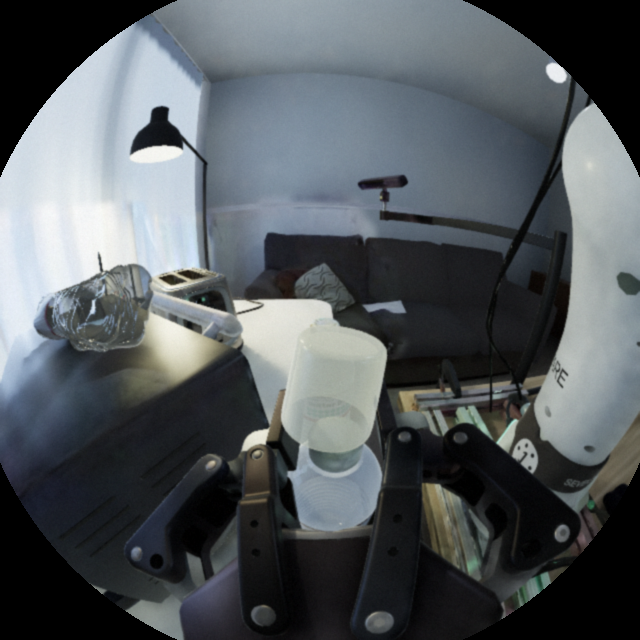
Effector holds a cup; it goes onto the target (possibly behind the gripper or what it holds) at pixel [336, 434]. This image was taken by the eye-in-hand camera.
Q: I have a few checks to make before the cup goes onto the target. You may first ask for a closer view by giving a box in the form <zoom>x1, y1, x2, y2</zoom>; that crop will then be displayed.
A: <zoom>220, 310, 410, 500</zoom>
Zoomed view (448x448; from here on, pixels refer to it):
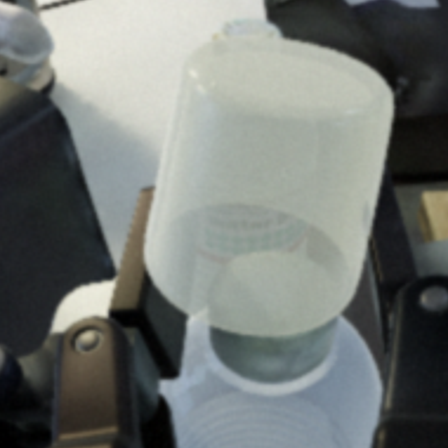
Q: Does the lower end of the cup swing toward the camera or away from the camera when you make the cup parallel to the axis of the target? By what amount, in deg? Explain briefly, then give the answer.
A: If it were straight, the cup would be seen about 42° from end-on
It's seen about 51° from end-on
Its tail end leans 51 - 42 = 9° away from the camera, so its lower end points toward the camera
=> Away, 9°
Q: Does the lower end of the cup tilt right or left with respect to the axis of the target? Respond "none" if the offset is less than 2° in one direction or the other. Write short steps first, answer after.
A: Lower end at (252, 260)
30 mm back along its center line: (282, 115)
If it were straight, that would be at (256, 127)
The difference has a component of 25.4 px right
At about 6.41 px/mm, that's 25.4 / 6.41 = 4.0 mm
Its tail end leans asin(4.0 / 30) = 8° that way, so its lower end points left
=> Left
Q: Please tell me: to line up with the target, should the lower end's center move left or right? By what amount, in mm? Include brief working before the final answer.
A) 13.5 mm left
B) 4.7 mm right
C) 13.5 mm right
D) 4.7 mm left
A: Lower end at (252, 260), target at (274, 293)
Gap along the axis ≈ 13.0 mm
Pushed straight on, it lands at (250, 302)
Its miss has a component of 23.6 px left
Scale that way ≈ 5.02 px/mm
Offset = 23.6 / 5.02 = 4.7 mm
=> B
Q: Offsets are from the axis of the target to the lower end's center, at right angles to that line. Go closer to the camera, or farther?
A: Farther.
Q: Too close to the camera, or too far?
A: Too close.
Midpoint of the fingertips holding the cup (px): (269, 198)
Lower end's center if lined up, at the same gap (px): (278, 250)
